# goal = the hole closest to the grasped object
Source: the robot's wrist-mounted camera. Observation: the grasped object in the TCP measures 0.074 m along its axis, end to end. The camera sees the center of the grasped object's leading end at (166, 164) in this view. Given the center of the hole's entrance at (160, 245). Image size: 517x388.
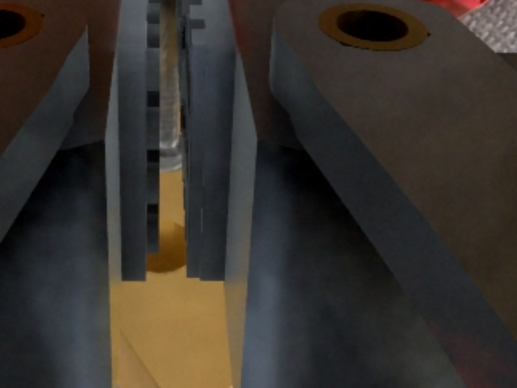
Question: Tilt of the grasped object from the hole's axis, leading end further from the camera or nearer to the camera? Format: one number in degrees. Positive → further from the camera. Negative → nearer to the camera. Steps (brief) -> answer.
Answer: Leading end at (166, 164)
20 mm back along its center line: (167, 48)
If it were straight, that would be at (170, 57)
The difference has a component of 9.8 px further from the camera
At about 3.87 px/mm, that's 9.8 / 3.87 = 2.5 mm
Its rear end leans asin(2.5 / 20) = 7° that way, so its leading end points nearer to the camera
Answer: -7
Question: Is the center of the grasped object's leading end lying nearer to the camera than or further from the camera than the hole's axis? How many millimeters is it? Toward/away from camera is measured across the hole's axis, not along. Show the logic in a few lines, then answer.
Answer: Leading end at (166, 164), hole at (160, 245)
Gap along the axis ≈ 27.1 mm
Pushed straight in, it lands at (161, 283)
Its miss has a component of 37.7 px nearer to the camera
Scale that way ≈ 4.49 px/mm
Offset = 37.7 / 4.49 = 8.4 mm
Answer: Nearer, 8.4 mm
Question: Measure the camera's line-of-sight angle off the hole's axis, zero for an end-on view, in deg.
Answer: 42°
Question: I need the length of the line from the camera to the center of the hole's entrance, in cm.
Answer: 14.6 cm
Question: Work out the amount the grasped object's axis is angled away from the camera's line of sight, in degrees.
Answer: 55°
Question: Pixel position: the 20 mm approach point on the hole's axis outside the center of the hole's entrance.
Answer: (163, 162)
